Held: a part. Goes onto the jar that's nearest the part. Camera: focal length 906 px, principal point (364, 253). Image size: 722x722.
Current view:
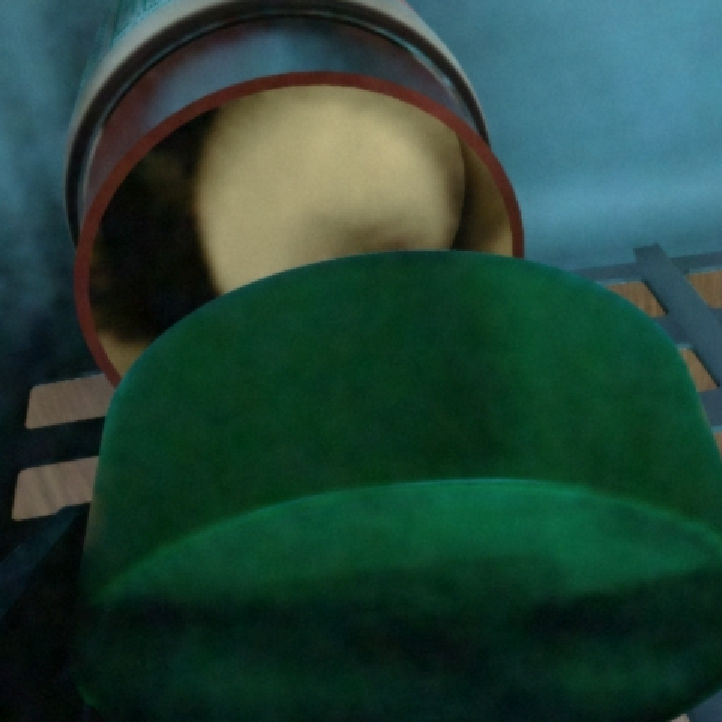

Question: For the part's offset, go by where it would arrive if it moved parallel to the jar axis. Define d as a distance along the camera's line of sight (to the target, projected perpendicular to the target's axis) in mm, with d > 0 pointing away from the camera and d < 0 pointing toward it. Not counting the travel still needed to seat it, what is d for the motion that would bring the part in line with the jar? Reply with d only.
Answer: -10.6
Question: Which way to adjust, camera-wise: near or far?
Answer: Near.
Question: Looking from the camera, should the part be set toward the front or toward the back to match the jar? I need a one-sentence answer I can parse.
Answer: It should be set toward the front.
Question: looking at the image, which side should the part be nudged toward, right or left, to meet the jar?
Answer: left
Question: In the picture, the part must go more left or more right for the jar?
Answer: More left
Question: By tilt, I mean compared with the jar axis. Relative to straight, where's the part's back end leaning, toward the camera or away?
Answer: It's leaning away from the camera.
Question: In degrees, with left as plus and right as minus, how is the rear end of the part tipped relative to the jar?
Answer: +10°
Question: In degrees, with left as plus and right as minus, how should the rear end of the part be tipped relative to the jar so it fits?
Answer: -10°
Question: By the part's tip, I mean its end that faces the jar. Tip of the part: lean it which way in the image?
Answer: Left
